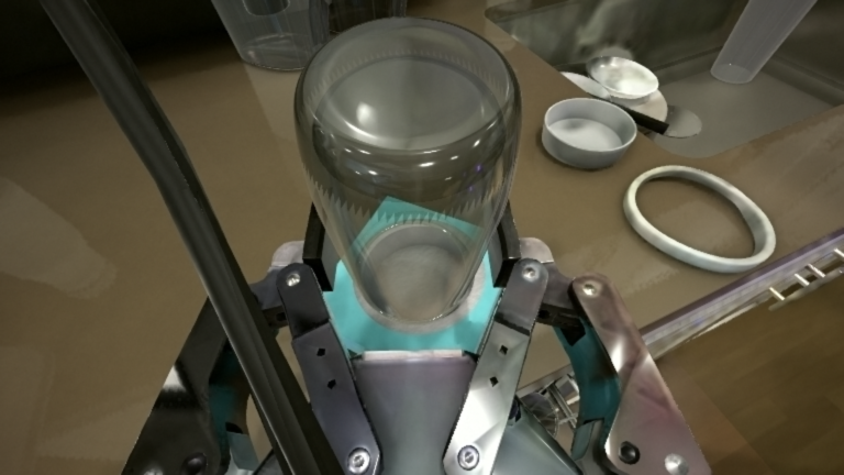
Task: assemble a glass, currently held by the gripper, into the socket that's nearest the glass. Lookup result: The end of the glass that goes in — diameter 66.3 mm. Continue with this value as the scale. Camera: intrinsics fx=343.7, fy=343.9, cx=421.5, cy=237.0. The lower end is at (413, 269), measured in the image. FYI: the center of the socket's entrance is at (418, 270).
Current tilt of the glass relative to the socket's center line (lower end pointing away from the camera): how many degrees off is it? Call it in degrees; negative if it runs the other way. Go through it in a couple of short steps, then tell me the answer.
If it were straight, the glass would be seen about 31° from end-on
It's seen about 23° from end-on
Its top leans 31 - 23 = 8° towards the camera, so its lower end points away from the camera
Final answer: 8

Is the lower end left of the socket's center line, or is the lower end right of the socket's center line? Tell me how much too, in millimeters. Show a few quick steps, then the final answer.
Lower end at (413, 269), socket at (418, 270)
Gap along the axis ≈ 19.3 mm
Pushed straight in, it lands at (415, 285)
Its miss has a component of 4.7 px left
Scale that way ≈ 1.59 px/mm
Offset = 4.7 / 1.59 = 3.0 mm
Final answer: Left, 3.0 mm

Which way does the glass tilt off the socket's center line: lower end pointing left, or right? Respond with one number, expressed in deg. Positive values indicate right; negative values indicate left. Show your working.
Lower end at (413, 269)
50 mm back along its center line: (412, 225)
If it were straight, that would be at (405, 212)
The difference has a component of 5.4 px right
At about 2.22 px/mm, that's 5.4 / 2.22 = 2.4 mm
Its top leans asin(2.4 / 50) = 3° that way, so its lower end points left
Final answer: -3

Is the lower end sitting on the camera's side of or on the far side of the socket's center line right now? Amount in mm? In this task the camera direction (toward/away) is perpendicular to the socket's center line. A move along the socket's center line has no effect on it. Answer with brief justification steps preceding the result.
Lower end at (413, 269), socket at (418, 270)
Gap along the axis ≈ 19.3 mm
Pushed straight in, it lands at (415, 285)
Its miss has a component of 14.9 px towards the camera
Scale that way ≈ 1.39 px/mm
Offset = 14.9 / 1.39 = 10.7 mm
Final answer: Camera's side, 10.7 mm

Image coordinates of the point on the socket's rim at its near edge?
(425, 322)

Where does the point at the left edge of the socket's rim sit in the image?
(363, 277)

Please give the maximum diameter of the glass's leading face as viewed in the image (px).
112 px

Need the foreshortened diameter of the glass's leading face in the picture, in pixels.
104 px

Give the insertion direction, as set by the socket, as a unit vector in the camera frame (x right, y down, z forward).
[0.05, 0.59, 0.81]

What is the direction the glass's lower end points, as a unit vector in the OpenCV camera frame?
[-0.01, 0.47, 0.88]

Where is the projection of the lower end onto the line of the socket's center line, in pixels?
(416, 253)
